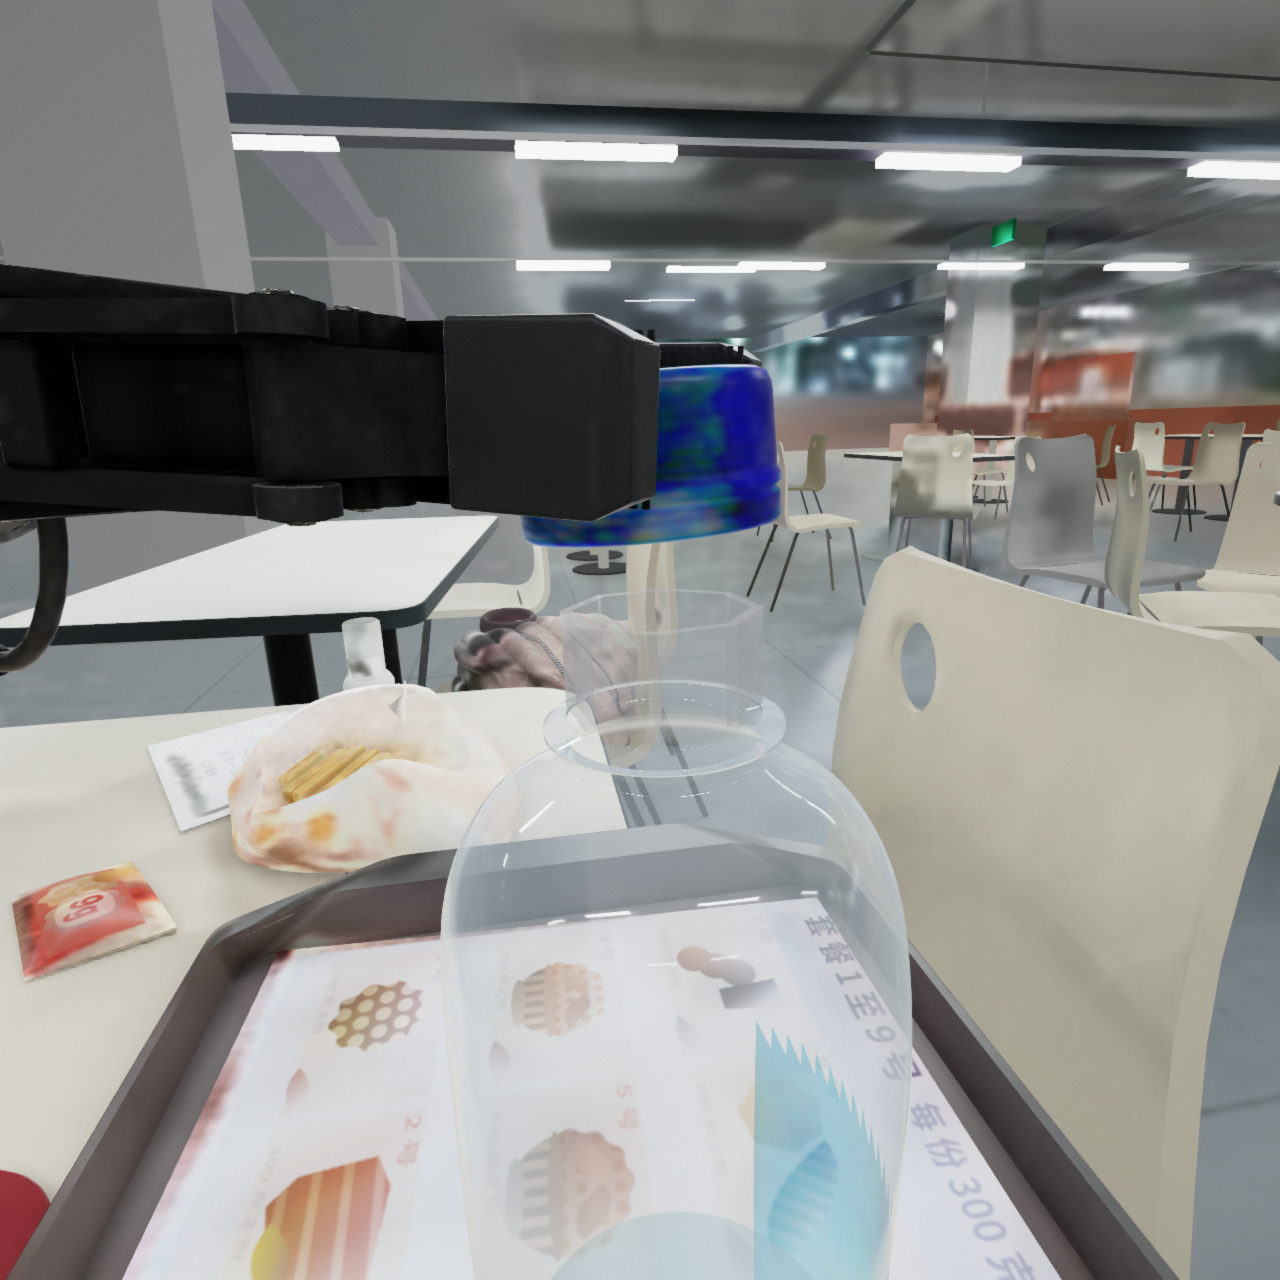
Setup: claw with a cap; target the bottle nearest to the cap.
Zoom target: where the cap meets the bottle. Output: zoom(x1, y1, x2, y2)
zoom(490, 380, 920, 810)
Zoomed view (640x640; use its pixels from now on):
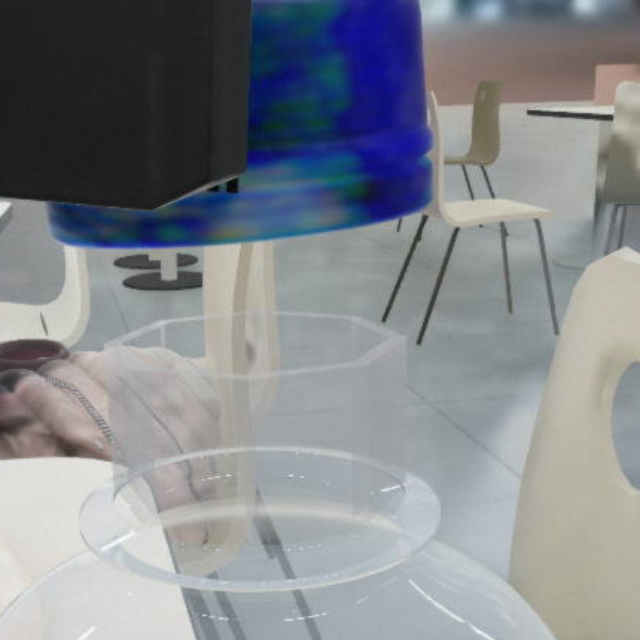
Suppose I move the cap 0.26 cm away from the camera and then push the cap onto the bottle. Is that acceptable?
Not yet. Tilt the cap's top 3° right, pivoting on its lower end. Then make that move, and slide it straight on.
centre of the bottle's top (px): [254, 340]
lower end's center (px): [240, 218]
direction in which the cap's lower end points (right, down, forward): [0.09, 0.96, 0.26]
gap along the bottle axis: 1.10 cm
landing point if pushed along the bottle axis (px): [244, 347]
